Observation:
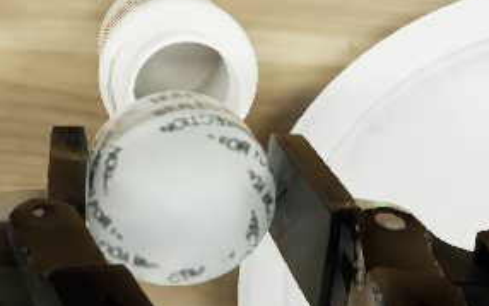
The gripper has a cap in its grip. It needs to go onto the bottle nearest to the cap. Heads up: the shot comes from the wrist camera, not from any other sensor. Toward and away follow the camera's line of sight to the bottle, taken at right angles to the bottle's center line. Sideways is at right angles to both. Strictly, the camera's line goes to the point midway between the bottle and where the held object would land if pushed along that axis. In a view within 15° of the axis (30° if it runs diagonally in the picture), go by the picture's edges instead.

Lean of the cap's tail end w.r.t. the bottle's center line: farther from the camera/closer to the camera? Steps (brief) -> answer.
Leading end at (171, 169)
10 mm back along its center line: (178, 190)
If it were straight, that would be at (175, 184)
The difference has a component of 6.4 px farther from the camera
At about 4.51 px/mm, that's 6.4 / 4.51 = 1.4 mm
Its tail end leans asin(1.4 / 10) = 8° that way, so its leading end points closer to the camera
Final answer: farther

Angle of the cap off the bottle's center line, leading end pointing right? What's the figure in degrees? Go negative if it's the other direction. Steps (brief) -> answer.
Leading end at (171, 169)
10 mm back along its center line: (178, 190)
If it were straight, that would be at (175, 184)
The difference has a component of 1.0 px right
At about 4.7 px/mm, that's 1.0 / 4.7 = 0.2 mm
Its tail end leans asin(0.2 / 10) = 1° that way, so its leading end points left
Final answer: -1

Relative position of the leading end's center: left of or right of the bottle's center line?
left

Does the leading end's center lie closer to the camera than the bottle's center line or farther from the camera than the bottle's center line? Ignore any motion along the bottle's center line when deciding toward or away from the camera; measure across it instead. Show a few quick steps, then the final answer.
Leading end at (171, 169), bottle at (186, 94)
Gap along the axis ≈ 30.9 mm
Pushed straight on, it lands at (160, 131)
Its miss has a component of 25.2 px farther from the camera
Scale that way ≈ 3.68 px/mm
Offset = 25.2 / 3.68 = 6.8 mm
Final answer: farther

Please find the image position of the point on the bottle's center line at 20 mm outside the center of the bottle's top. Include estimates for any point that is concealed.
(196, 113)

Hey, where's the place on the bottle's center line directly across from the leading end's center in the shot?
(202, 126)
